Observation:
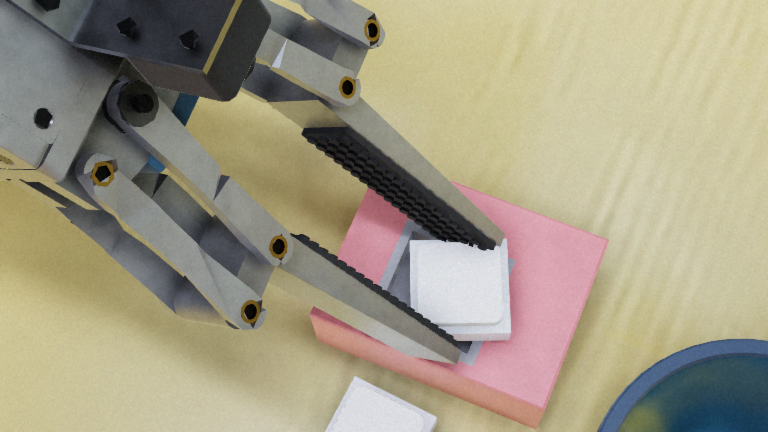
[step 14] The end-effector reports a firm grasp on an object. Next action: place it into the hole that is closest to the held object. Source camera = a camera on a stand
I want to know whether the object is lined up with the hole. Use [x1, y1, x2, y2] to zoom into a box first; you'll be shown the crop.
[250, 102, 580, 432]
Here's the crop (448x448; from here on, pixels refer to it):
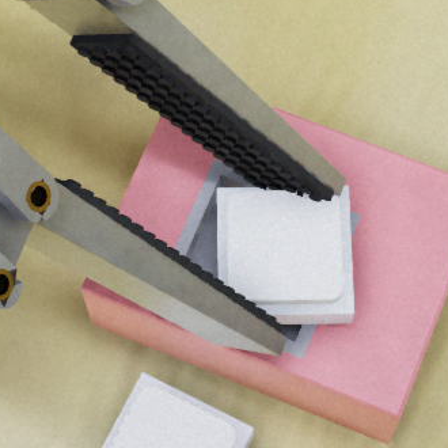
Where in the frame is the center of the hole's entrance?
(257, 256)
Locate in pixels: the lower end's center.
(283, 261)
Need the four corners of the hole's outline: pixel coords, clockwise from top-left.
(221, 174), (344, 221), (295, 342), (169, 291)
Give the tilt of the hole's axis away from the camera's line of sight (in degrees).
17.3°
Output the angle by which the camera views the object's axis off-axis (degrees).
16.3°
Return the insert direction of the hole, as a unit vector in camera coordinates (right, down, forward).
[0.04, 0.36, 0.93]
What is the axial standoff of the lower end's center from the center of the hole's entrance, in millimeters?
1.7 mm
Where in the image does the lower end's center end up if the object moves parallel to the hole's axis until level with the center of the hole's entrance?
(283, 263)
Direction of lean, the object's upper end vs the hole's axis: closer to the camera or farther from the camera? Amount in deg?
closer, 0.9°
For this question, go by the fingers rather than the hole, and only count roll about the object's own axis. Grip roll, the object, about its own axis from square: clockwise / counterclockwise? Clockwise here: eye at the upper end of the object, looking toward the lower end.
counterclockwise
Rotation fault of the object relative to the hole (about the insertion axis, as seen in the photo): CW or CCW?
CCW
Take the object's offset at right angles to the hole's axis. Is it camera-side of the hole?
Yes.
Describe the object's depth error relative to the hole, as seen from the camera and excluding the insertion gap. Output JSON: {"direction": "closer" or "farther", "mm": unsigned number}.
{"direction": "closer", "mm": 1.3}
